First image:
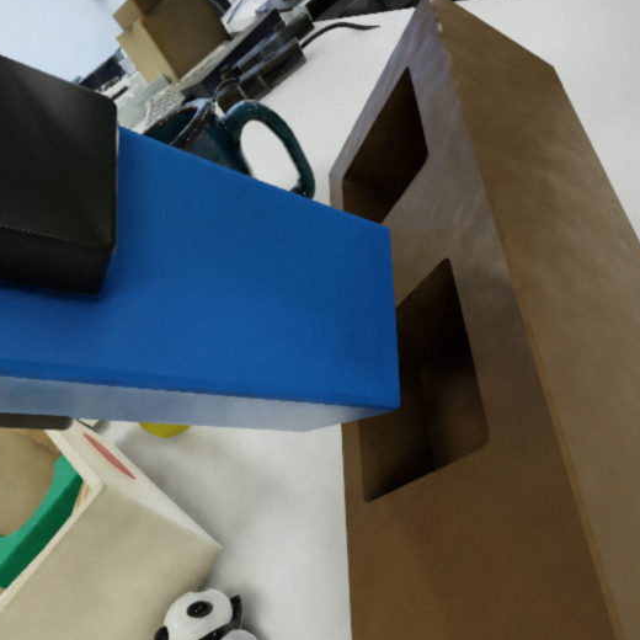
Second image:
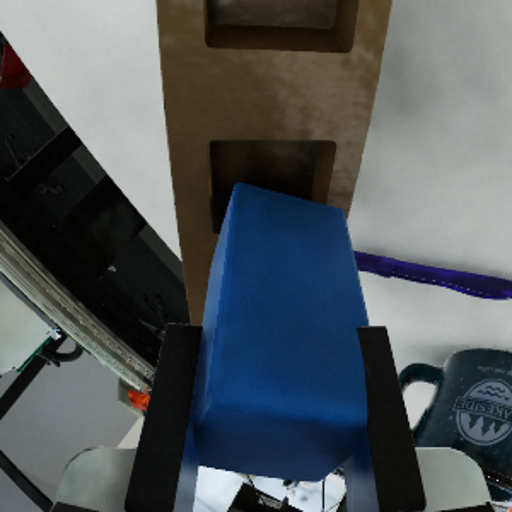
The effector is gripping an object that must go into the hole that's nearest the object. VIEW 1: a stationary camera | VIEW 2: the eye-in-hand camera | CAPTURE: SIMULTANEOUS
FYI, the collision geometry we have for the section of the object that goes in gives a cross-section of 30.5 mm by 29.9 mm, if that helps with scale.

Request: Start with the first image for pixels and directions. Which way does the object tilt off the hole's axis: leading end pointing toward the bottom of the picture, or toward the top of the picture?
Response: up
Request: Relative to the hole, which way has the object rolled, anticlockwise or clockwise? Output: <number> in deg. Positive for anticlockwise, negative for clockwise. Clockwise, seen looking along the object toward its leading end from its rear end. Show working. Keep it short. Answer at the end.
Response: Across its leading end, its midline runs from [339, 260] to [344, 424]
Matched to the hole, that would run from [329, 270] to [357, 418]
So it's rolled about 14° clockwise
Final answer: -14
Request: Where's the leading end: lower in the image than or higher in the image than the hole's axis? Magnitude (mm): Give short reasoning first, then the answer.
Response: Leading end at [341, 338], hole at [404, 385]
Gap along the axis ≈ 11.6 mm
Pushed straight in, it lands at [397, 352]
Its miss has a component of 30.9 px toward the top of the picture
Scale that way ≈ 5.5 px/mm
Offset = 30.9 / 5.5 = 5.6 mm
Final answer: higher, 5.6 mm
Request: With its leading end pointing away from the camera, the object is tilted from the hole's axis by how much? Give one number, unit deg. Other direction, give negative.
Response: 9
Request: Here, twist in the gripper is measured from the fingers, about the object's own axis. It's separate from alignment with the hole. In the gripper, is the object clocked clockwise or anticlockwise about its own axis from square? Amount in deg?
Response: clockwise, 15°
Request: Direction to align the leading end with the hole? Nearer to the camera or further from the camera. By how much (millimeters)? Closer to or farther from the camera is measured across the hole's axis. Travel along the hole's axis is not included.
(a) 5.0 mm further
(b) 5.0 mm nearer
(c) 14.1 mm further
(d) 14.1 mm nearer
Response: b
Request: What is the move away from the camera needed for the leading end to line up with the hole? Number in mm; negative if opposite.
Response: -5.0
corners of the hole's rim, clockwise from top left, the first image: [449, 249], [491, 443], [364, 506], [353, 352]
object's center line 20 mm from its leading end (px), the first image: [233, 318]
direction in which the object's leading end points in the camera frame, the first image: [0.84, 0.10, 0.53]
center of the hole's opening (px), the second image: [269, 191]
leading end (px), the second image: [274, 239]
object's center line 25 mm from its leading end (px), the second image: [275, 308]
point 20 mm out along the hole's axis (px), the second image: [277, 244]
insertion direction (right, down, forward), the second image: [-0.06, -0.63, 0.77]
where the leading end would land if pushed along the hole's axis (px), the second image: [270, 210]
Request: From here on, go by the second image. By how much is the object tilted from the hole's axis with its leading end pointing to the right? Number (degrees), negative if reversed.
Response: 4
